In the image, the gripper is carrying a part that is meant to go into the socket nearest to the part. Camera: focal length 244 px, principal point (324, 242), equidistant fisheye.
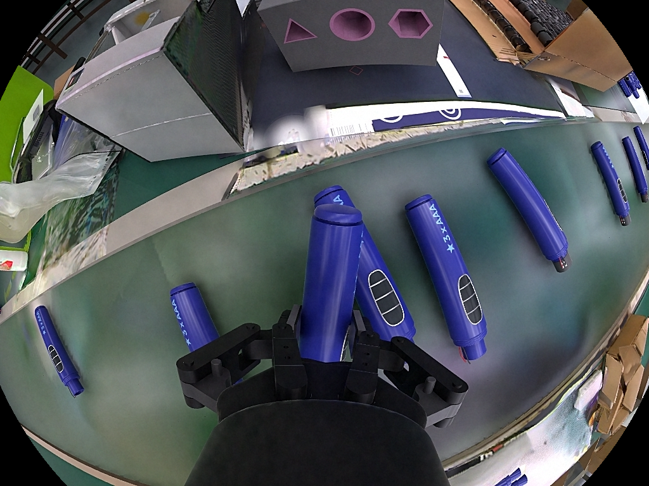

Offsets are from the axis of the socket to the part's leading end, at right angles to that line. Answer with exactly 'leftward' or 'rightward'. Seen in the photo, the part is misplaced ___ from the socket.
leftward

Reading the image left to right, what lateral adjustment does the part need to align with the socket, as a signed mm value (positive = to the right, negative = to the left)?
+3.2 mm

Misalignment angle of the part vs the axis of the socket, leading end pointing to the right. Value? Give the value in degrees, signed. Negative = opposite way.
2.8

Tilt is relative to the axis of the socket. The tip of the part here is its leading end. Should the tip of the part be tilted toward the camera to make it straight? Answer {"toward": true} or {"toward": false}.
{"toward": false}

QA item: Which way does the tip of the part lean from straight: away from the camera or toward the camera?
The tip leans 23.2° toward the camera.

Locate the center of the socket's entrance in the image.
(352, 25)

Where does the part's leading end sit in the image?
(339, 207)

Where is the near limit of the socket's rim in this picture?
(352, 10)

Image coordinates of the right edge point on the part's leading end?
(361, 210)

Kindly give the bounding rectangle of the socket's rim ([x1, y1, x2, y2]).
[332, 11, 371, 38]

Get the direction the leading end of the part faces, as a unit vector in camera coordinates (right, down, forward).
[0.09, -0.94, -0.34]

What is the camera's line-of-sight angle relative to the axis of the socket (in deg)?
34.9°

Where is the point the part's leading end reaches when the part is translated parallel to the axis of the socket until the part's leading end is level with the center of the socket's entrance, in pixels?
(348, 25)
